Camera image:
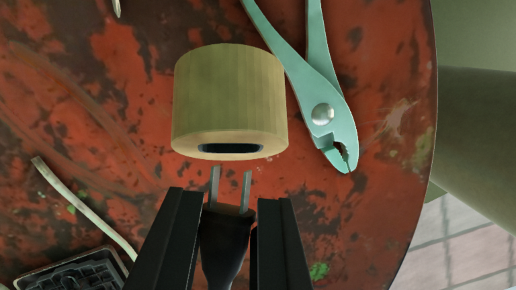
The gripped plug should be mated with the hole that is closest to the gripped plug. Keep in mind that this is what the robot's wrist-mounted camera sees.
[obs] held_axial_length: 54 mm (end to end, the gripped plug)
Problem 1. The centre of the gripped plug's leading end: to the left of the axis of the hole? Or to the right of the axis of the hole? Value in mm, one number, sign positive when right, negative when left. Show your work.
Leading end at (231, 167), hole at (230, 148)
Gap along the axis ≈ 9.7 mm
Pushed straight in, it lands at (231, 143)
Its miss has a component of 0.9 px right
Scale that way ≈ 2.48 px/mm
Offset = 0.9 / 2.48 = 0.4 mm
Answer: 0.4

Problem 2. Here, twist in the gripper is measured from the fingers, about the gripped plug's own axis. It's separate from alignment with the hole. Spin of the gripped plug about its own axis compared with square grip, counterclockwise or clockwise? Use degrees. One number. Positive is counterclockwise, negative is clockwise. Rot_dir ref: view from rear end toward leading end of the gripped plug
21

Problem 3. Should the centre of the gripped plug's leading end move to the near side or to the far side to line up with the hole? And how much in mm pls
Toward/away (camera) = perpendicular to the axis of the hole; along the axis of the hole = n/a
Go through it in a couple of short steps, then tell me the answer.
Leading end at (231, 167), hole at (230, 148)
Gap along the axis ≈ 9.7 mm
Pushed straight in, it lands at (231, 143)
Its miss has a component of 5.2 px to the near side
Scale that way ≈ 0.65 px/mm
Offset = 5.2 / 0.65 = 8.0 mm
Answer: far side, 8.0 mm

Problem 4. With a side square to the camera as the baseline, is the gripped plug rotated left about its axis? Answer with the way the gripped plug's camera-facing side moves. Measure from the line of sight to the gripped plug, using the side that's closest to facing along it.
yes

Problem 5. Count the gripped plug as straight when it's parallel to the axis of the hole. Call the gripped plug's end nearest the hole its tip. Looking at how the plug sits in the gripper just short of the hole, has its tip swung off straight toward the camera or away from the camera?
Its tip has swung 20° toward the camera.
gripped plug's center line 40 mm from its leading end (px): (221, 268)
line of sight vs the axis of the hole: 75 degrees
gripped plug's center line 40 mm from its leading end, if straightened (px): (232, 281)
